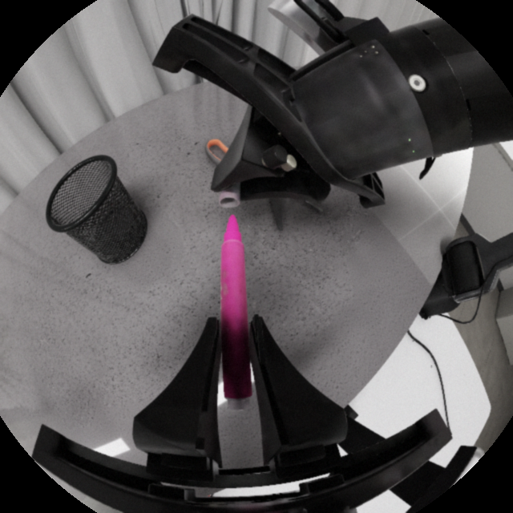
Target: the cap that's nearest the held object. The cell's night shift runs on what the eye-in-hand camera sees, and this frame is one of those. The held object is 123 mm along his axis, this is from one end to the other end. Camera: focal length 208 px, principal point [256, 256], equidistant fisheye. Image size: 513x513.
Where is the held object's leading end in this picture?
[232, 215]
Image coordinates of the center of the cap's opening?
[228, 202]
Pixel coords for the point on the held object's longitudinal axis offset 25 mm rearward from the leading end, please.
[232, 245]
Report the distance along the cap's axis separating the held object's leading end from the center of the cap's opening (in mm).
7.5
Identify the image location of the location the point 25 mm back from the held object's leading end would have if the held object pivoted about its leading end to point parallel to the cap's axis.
[231, 247]
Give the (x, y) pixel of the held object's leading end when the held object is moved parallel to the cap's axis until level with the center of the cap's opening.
[232, 206]
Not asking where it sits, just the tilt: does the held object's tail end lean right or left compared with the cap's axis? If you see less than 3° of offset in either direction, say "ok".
ok
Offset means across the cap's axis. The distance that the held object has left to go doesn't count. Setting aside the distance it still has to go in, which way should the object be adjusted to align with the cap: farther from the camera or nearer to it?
Nearer
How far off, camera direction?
4.6 mm too far from the camera.
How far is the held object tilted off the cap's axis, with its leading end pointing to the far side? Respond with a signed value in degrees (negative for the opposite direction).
9
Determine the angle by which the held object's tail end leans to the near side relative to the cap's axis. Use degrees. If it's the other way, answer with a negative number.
9
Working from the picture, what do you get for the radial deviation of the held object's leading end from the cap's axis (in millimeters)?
5.4
